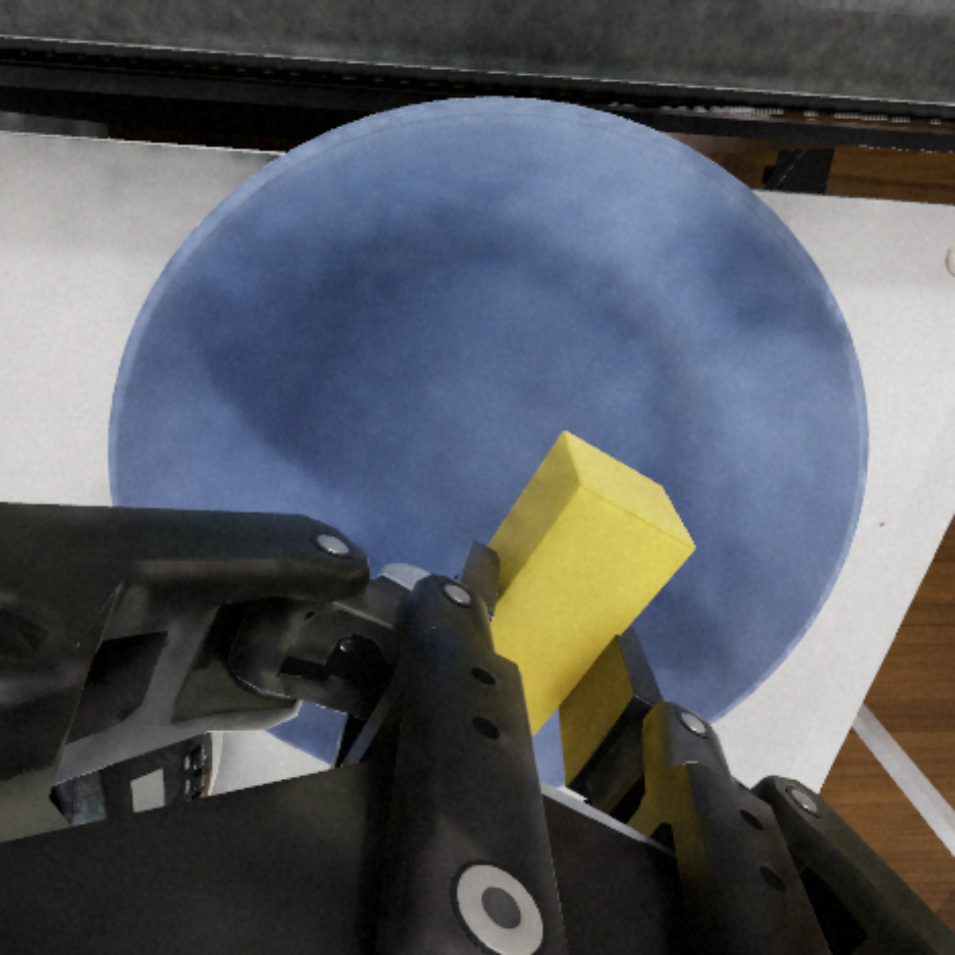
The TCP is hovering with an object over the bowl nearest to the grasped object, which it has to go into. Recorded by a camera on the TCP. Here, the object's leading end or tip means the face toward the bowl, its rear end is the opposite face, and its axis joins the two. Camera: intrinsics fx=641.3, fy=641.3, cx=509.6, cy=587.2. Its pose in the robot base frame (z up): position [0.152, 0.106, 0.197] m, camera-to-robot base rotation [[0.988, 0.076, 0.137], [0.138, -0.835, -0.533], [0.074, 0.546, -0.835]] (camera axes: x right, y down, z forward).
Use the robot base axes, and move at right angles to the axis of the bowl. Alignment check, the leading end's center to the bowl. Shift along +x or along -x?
-x
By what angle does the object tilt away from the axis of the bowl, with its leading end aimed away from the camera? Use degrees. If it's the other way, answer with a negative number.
-1
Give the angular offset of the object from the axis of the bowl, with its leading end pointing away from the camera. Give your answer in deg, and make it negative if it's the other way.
-1
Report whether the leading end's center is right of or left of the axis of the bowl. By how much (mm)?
Right, 2 mm
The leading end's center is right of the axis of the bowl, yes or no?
Yes
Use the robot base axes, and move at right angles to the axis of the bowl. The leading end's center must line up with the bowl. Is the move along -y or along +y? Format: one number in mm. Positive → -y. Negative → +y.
-10
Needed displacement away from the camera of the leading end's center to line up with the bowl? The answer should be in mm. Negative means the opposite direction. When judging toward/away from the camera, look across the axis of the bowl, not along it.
-11
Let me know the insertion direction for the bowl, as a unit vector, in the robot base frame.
[0.00, 0.00, -1.00]
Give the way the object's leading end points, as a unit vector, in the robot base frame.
[0.02, 0.03, -1.00]
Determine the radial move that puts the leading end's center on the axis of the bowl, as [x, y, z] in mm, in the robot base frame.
[-4.8, 9.9, 0.0]
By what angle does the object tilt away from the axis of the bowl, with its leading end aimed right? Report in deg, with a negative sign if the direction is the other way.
1
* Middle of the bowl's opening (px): (500, 550)
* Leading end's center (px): (515, 595)
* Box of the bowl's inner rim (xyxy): [118, 118, 852, 786]
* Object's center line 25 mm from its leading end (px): (522, 665)
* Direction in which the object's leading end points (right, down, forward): [-0.05, -0.57, 0.82]
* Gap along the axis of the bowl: 4 mm
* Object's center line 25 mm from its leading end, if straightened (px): (525, 662)
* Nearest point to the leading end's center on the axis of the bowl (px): (501, 558)
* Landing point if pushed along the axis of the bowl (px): (514, 587)
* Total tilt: 2 degrees
